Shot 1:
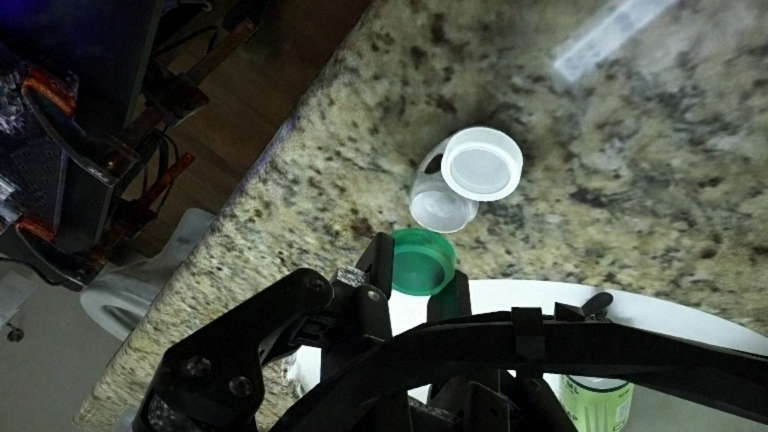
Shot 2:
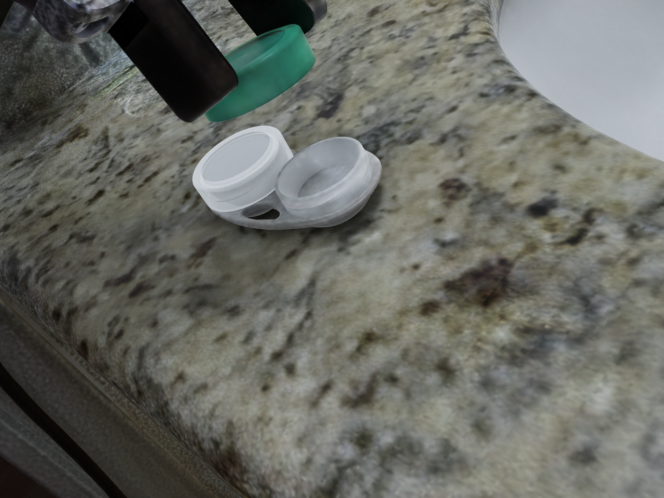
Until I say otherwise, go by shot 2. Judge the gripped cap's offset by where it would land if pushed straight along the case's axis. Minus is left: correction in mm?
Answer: 2.8 mm
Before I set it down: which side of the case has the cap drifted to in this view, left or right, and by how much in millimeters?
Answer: Left, 2.8 millimeters
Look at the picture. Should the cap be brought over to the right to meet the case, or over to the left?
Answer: right
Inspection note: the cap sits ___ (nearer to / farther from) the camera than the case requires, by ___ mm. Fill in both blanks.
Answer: Nearer to, 1.1 mm
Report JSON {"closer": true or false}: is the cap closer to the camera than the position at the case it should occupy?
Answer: {"closer": true}
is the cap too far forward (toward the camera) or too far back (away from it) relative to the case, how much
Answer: too far forward, 1.1 mm
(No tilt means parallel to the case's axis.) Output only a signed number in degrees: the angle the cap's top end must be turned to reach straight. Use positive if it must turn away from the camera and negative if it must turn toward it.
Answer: -8.4
